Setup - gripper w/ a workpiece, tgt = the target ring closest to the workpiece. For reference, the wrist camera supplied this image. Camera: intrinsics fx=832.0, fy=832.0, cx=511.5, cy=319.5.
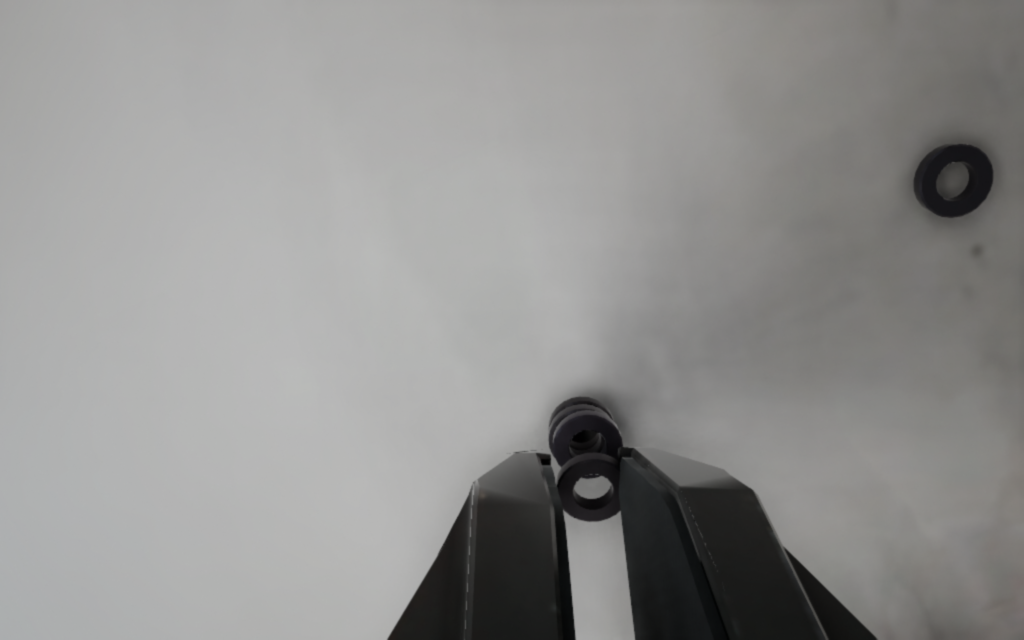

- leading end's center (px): (591, 482)
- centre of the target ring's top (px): (588, 448)
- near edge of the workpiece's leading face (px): (586, 451)
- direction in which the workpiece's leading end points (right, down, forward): [0.01, -0.37, 0.93]
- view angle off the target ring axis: 26 deg
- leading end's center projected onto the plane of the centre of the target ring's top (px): (588, 464)
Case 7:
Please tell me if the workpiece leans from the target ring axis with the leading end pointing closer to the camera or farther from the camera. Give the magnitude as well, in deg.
5 deg closer
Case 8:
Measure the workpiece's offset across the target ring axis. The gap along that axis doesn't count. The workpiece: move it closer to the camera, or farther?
Closer
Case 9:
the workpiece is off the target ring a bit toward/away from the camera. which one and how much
away, 2 mm
